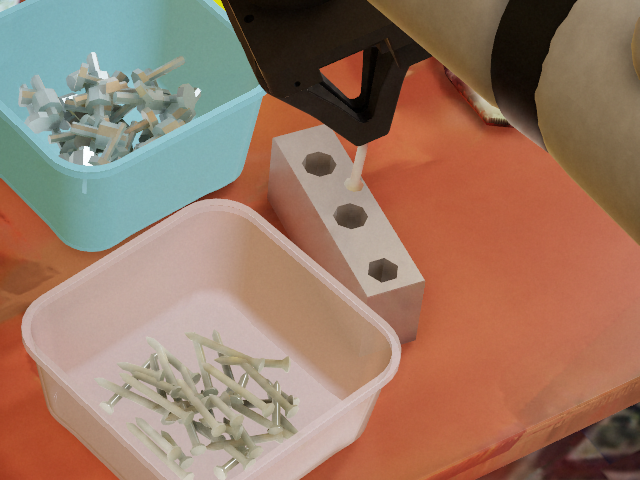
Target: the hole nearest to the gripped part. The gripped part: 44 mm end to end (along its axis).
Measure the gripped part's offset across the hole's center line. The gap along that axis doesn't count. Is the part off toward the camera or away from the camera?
away from the camera
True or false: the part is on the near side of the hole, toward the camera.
False
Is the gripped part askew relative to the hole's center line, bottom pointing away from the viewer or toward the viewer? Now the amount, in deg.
6.0° toward
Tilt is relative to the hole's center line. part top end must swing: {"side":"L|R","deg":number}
{"side":"L","deg":4.6}
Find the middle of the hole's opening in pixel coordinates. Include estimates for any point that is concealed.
[350, 216]
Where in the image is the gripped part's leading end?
[353, 186]
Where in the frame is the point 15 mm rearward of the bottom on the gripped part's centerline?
[360, 158]
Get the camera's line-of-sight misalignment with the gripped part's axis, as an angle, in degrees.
49.8
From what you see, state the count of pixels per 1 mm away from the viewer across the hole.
1.8
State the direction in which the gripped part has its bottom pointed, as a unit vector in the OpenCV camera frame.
[-0.17, 0.73, 0.66]
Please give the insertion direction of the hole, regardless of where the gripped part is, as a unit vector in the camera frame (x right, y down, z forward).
[-0.08, 0.67, 0.74]
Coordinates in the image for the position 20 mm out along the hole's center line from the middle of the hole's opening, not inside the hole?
[354, 182]
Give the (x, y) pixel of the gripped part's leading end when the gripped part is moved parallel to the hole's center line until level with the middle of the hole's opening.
[350, 211]
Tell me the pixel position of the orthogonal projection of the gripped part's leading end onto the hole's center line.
[353, 191]
